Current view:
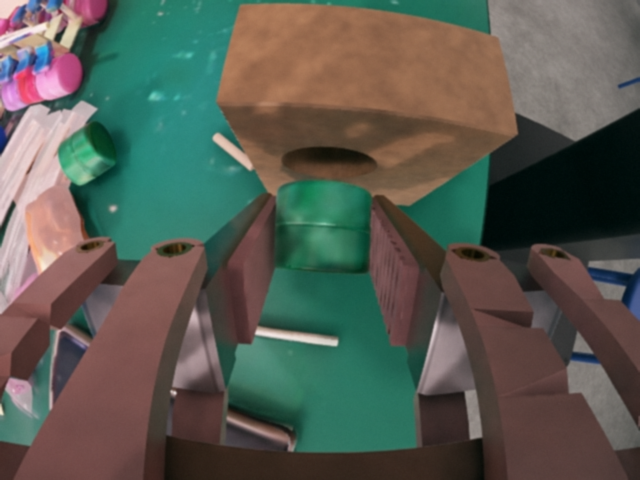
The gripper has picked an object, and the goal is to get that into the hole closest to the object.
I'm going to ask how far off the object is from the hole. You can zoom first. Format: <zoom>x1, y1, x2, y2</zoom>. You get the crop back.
<zoom>240, 120, 430, 310</zoom>
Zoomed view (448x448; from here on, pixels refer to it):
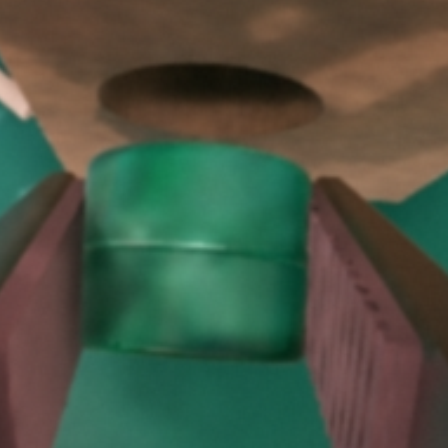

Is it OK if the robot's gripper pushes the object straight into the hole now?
Not yet. Shift the object 1.0 mm to the right and 2.9 mm away from the viewer. Then guide it straight in.

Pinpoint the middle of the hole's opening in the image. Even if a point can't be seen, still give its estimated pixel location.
(210, 104)

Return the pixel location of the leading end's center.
(200, 168)

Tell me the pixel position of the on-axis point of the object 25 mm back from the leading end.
(187, 346)

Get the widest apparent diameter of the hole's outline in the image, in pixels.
228 px

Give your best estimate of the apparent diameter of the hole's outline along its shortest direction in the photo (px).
72 px

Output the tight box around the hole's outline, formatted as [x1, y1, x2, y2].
[96, 62, 324, 136]

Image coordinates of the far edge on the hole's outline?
(208, 135)

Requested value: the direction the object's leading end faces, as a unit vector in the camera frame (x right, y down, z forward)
[0.07, -0.99, 0.08]

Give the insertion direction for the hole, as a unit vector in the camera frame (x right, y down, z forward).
[0.06, -0.99, 0.09]

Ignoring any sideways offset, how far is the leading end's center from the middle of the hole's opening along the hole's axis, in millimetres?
10.6 mm

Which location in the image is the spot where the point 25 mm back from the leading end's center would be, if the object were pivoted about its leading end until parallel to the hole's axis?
(189, 346)

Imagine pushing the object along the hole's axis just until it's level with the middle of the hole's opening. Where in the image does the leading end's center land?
(204, 97)
